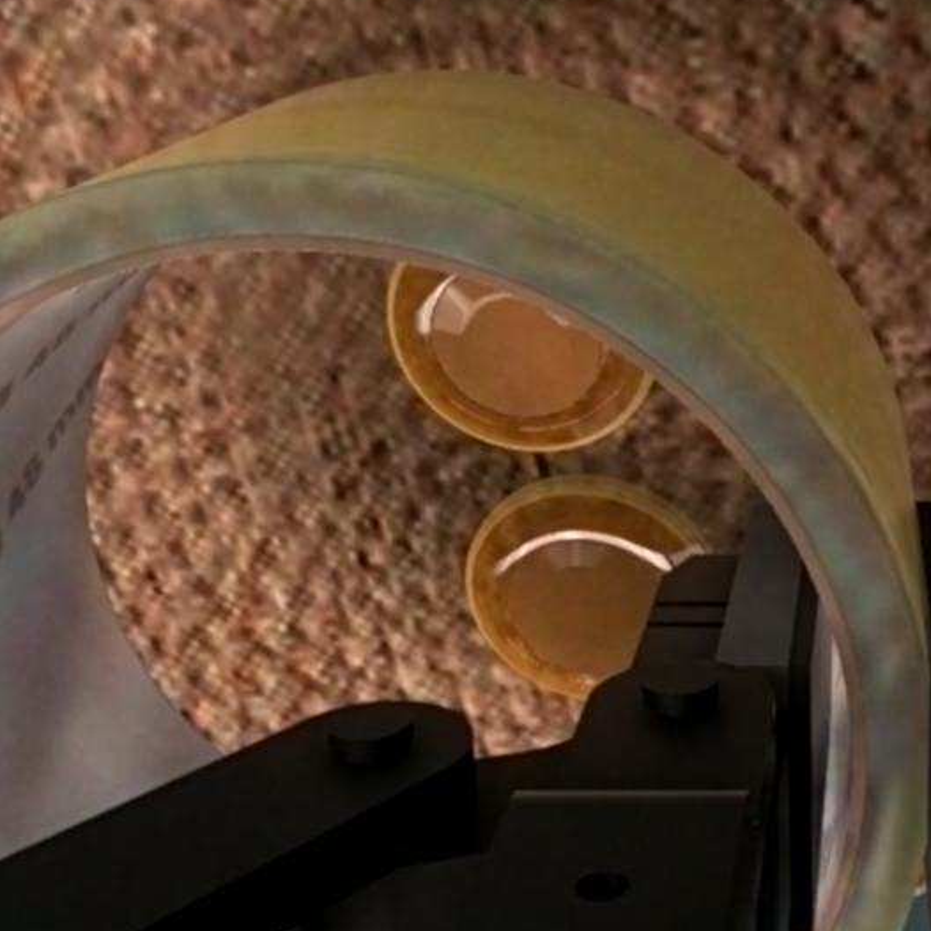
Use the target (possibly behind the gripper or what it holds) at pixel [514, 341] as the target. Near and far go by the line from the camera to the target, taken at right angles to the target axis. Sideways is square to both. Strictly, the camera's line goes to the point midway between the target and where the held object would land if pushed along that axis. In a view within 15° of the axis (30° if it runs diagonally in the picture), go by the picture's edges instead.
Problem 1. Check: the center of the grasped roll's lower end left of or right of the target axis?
Right
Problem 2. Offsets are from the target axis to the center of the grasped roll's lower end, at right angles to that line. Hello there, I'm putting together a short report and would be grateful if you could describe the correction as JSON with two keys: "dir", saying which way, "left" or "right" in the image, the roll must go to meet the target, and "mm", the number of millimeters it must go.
{"dir": "left", "mm": 5}
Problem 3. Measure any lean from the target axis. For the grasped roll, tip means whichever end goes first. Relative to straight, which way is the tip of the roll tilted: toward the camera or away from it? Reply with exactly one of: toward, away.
away
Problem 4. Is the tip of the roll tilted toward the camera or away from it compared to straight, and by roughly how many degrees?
Away from the camera, 12°
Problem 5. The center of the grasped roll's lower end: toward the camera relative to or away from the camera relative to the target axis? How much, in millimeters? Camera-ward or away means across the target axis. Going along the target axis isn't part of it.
Away, 10 mm
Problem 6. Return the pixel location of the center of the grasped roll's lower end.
(472,509)
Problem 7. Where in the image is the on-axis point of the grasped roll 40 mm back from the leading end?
(369,688)
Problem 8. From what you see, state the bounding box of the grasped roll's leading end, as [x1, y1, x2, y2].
[23, 71, 909, 897]
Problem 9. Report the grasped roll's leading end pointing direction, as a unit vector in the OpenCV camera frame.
[-0.03, -0.25, 0.97]
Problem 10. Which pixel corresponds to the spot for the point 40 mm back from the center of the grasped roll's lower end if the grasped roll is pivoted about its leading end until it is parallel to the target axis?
(322,763)
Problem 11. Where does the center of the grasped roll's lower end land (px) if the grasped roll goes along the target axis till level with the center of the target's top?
(518,432)
